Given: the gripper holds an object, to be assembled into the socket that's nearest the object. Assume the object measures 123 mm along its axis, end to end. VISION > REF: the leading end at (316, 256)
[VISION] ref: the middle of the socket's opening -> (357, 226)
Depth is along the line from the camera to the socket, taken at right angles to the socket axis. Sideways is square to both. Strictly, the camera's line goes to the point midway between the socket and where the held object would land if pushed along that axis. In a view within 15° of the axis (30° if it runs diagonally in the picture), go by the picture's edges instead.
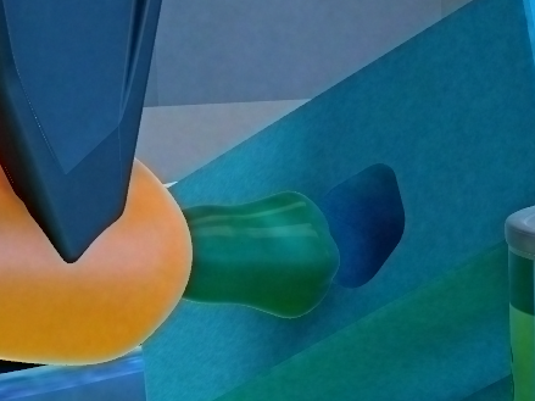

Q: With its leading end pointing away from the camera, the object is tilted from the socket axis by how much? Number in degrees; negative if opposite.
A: +8
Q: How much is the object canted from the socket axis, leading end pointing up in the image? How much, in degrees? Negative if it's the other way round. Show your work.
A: Leading end at (316, 256)
50 mm back along its center line: (49, 245)
If it were straight, that would be at (60, 125)
The difference has a component of 111.0 px down in the image
At about 7.7 px/mm, that's 111.0 / 7.7 = 14.4 mm
Its tail end leans asin(14.4 / 50) = 17° that way, so its leading end points up in the image
Final answer: +17
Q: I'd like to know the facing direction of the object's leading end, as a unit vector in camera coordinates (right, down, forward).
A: [0.65, -0.01, 0.76]
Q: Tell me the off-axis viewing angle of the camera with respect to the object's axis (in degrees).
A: 44 deg
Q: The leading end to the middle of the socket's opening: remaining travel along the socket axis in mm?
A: 4.7 mm
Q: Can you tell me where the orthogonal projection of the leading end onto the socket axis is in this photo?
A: (335, 214)
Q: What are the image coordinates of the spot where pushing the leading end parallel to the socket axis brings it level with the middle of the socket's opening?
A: (337, 268)
